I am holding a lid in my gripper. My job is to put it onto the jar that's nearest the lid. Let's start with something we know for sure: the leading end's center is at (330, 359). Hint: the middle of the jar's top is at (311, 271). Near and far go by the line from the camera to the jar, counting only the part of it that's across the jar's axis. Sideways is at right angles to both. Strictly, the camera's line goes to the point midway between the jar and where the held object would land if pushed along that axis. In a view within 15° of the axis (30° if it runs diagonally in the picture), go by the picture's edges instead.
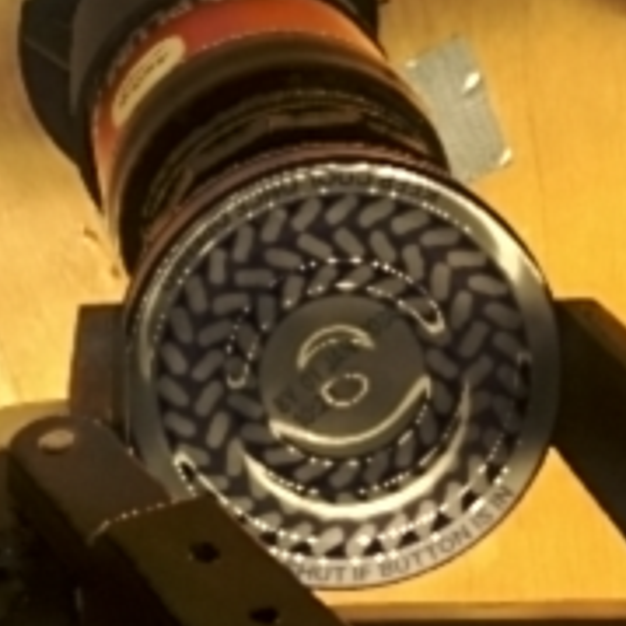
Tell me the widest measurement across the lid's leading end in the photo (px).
436 px
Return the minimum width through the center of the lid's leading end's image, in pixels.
419 px
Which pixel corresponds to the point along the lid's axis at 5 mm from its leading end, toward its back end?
(337, 369)
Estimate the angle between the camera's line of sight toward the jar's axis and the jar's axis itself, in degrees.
33 deg
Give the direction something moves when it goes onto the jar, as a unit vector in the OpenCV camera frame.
[-0.08, -0.39, 0.92]
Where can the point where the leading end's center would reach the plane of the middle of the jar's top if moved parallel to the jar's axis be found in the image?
(281, 251)
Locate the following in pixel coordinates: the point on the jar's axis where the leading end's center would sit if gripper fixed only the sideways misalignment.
(365, 381)
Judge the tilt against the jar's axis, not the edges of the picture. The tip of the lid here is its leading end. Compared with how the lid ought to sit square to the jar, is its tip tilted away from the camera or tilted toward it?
Away from the camera
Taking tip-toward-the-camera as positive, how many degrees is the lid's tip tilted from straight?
-17 degrees
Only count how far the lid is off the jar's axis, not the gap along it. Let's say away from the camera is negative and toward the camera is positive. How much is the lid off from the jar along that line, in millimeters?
+6.5 mm
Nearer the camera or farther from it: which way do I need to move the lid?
Farther from it.
